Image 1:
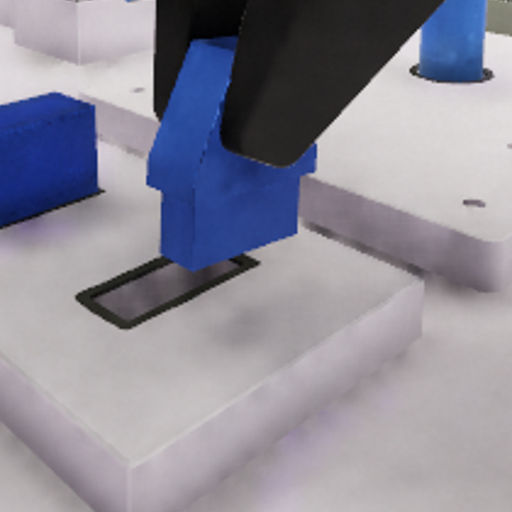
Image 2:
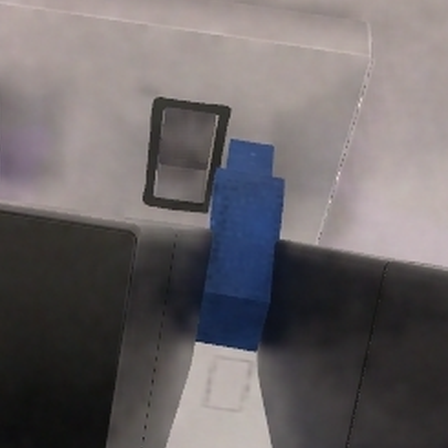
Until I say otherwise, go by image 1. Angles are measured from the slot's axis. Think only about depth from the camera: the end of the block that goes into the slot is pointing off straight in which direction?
Toward the camera
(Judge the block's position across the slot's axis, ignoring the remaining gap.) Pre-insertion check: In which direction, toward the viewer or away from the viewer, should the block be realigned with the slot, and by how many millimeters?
Away from the viewer, 5.2 mm
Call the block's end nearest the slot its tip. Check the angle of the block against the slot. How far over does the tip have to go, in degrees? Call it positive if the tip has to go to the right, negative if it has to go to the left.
+3.1°
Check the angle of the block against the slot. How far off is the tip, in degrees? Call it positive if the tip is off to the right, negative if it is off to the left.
-3.1°
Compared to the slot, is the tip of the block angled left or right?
Left.
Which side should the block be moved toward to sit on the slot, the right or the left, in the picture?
left
